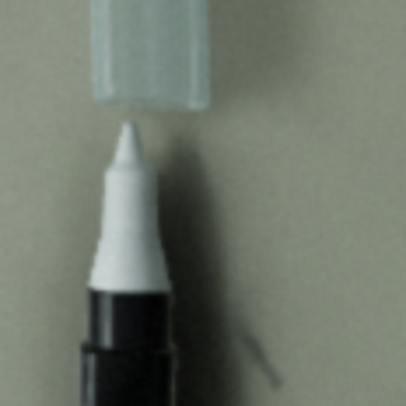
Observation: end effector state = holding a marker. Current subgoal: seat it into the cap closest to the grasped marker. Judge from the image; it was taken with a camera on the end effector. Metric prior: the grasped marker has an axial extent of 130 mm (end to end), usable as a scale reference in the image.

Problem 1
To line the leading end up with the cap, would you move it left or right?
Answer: Right
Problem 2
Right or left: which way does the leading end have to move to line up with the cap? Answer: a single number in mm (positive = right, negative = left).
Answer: 2.1
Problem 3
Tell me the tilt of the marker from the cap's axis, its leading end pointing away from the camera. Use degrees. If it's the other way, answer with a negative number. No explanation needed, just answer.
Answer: 0
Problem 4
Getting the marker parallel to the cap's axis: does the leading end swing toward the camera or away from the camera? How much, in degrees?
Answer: 0 deg
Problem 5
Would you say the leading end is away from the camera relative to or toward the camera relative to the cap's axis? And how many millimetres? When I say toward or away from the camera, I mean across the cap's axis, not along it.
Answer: Unclear from this view: probably between 6.0 mm toward and 7.0 mm away. A closer look or another angle would help.
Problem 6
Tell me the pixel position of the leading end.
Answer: [130, 120]
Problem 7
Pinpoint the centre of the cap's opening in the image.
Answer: [152, 103]
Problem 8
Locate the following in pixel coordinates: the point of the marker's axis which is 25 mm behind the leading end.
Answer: [128, 359]
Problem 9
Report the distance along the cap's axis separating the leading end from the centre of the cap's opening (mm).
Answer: 1.7 mm
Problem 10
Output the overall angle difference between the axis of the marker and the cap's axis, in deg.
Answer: 0 deg
